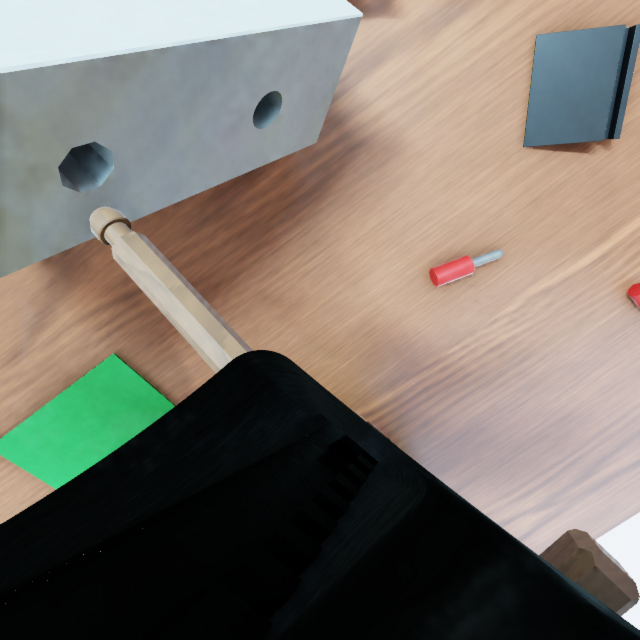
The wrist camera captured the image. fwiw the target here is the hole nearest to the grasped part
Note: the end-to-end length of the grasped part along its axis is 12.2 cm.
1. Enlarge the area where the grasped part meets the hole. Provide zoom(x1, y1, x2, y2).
zoom(0, 110, 240, 350)
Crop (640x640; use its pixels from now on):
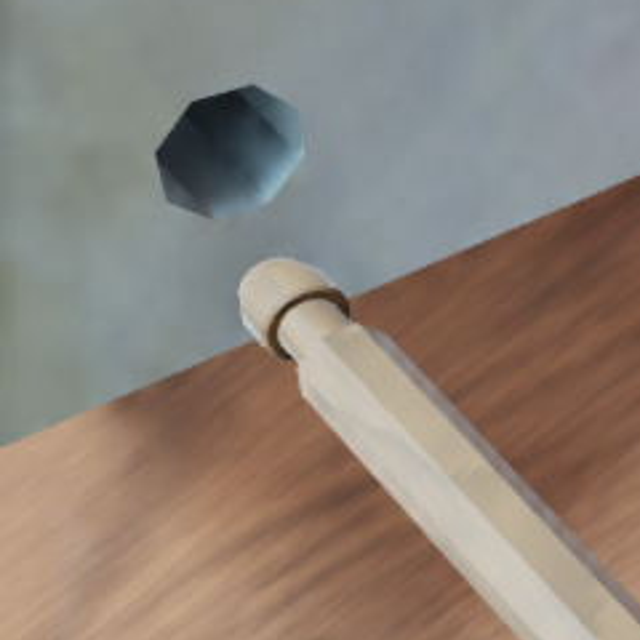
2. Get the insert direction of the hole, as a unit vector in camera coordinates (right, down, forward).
[-0.71, -0.69, 0.15]
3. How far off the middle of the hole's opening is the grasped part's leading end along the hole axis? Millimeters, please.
15.8 mm
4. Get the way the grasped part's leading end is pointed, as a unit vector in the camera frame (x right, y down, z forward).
[-0.69, -0.68, 0.25]
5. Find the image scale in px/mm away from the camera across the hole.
8.4
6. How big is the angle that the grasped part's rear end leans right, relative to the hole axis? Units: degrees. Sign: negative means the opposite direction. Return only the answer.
-1
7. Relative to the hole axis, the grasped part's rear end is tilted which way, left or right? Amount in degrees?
Left, 1 deg
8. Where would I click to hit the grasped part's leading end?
(270, 283)
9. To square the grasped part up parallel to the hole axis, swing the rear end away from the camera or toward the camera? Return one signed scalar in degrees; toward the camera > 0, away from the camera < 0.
-6
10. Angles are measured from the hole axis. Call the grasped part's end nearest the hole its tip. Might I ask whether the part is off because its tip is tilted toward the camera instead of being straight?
No
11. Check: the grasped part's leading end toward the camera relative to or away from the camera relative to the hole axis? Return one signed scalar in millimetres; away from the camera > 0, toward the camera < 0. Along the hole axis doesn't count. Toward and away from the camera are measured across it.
-3.6
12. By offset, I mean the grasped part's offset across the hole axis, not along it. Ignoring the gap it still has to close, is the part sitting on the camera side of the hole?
Yes
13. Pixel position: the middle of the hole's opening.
(233, 155)
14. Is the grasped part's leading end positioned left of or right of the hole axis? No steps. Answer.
Left
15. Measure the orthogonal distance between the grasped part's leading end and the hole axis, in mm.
6.8 mm
